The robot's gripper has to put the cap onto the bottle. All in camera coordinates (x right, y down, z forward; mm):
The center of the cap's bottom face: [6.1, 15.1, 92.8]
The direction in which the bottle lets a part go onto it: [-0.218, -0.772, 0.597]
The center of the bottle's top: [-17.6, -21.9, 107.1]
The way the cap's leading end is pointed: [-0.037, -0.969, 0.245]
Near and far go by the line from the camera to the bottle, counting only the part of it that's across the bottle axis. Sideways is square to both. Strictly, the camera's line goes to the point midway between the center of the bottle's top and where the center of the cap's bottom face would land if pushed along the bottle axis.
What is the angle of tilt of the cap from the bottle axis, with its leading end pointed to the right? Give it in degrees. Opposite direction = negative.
12
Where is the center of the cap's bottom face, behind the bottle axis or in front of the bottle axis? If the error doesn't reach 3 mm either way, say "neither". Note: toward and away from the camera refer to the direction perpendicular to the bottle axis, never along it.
Behind
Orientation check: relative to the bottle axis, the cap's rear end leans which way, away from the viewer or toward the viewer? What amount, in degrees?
Away, 23°
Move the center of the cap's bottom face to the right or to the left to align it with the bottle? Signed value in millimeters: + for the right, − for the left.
-13.6
